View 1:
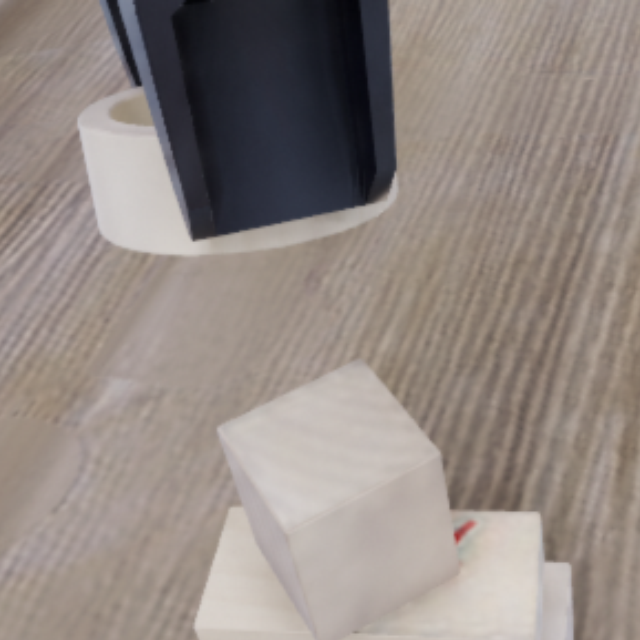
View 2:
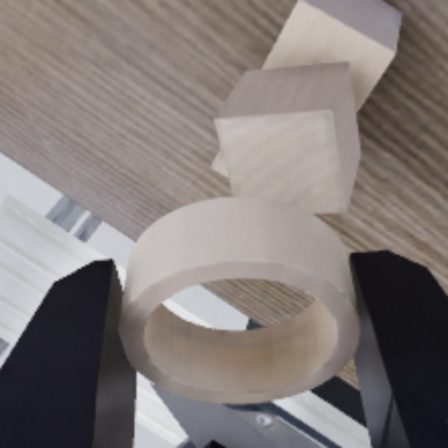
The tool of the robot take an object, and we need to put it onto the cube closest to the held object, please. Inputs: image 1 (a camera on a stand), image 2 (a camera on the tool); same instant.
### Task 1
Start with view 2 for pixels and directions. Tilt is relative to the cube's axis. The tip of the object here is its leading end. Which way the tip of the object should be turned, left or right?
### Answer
It should be turned to the right.

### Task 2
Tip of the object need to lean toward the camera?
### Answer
No

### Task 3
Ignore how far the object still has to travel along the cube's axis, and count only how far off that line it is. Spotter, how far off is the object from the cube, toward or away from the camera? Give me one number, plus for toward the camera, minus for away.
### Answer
+2 mm

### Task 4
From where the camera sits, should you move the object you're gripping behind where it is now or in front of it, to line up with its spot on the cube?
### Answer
Behind
